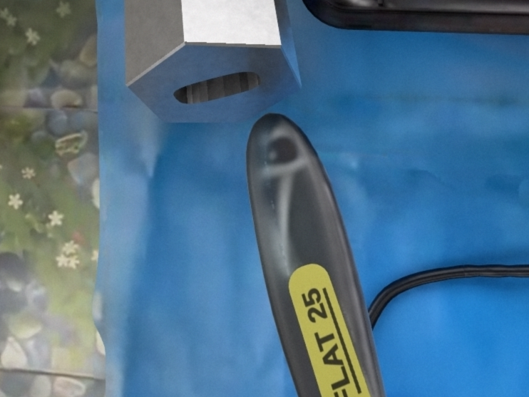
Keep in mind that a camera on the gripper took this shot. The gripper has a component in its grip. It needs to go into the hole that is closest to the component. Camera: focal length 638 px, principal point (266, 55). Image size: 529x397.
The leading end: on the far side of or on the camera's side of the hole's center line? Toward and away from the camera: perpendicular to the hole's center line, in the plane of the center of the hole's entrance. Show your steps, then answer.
Leading end at (268, 114), hole at (217, 88)
Gap along the axis ≈ 3.5 mm
Pushed straight in, it lands at (266, 102)
Its miss has a component of 20.6 px away from the camera
Scale that way ≈ 1.88 px/mm
Offset = 20.6 / 1.88 = 11.0 mm
Answer: Far side

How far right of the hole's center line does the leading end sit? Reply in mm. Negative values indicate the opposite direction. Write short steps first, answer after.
Leading end at (268, 114), hole at (217, 88)
Gap along the axis ≈ 3.5 mm
Pushed straight in, it lands at (266, 102)
Its miss has a component of 46.7 px right
Scale that way ≈ 4.01 px/mm
Offset = 46.7 / 4.01 = 11.6 mm
Answer: 11.6

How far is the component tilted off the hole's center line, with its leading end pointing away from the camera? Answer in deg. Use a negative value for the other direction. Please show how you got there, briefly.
Leading end at (268, 114)
50 mm back along its center line: (322, 318)
If it were straight, that would be at (298, 323)
The difference has a component of 0.4 px towards the camera
At about 0.79 px/mm, that's 0.4 / 0.79 = 0.5 mm
Its rear end leans asin(0.5 / 50) = 1° that way, so its leading end points away from the camera
Answer: 1

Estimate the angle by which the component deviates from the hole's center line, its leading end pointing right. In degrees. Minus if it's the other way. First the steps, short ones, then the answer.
Leading end at (268, 114)
50 mm back along its center line: (322, 318)
If it were straight, that would be at (298, 323)
The difference has a component of 24.3 px right
At about 4.67 px/mm, that's 24.3 / 4.67 = 5.2 mm
Its rear end leans asin(5.2 / 50) = 6° that way, so its leading end points left
Answer: -6

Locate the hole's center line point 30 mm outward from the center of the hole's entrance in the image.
(229, 208)

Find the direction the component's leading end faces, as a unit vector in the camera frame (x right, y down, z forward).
[-0.23, -0.82, 0.52]
